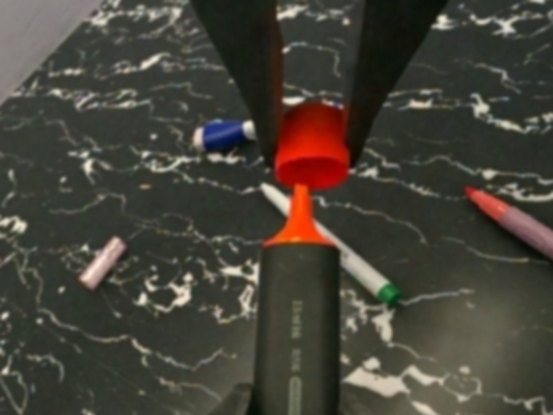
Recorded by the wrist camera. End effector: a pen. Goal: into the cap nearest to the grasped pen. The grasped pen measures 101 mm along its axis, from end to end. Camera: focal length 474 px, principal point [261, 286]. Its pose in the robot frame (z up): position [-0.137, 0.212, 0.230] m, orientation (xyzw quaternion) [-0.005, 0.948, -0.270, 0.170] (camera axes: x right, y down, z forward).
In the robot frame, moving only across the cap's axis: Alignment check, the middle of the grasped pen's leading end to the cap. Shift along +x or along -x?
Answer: -x

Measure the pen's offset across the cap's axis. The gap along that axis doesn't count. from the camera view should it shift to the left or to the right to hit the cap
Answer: to the right

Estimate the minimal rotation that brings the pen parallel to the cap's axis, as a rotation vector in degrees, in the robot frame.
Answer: [12, 0, 3]

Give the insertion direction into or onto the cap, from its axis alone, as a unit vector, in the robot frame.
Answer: [0.04, -1.00, -0.04]

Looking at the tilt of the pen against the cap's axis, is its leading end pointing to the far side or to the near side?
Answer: Near side

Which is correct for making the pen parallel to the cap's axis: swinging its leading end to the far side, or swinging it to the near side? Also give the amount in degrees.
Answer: Far side, 12°

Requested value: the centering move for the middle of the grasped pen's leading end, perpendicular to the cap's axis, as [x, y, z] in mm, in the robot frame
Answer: [-3.5, -0.1, -1.0]
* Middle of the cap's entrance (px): [311, 173]
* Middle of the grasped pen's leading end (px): [301, 184]
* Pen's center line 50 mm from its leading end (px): [297, 316]
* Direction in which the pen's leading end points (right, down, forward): [0.05, -0.93, 0.37]
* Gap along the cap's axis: 5.7 mm
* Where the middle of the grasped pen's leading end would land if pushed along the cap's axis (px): [302, 173]
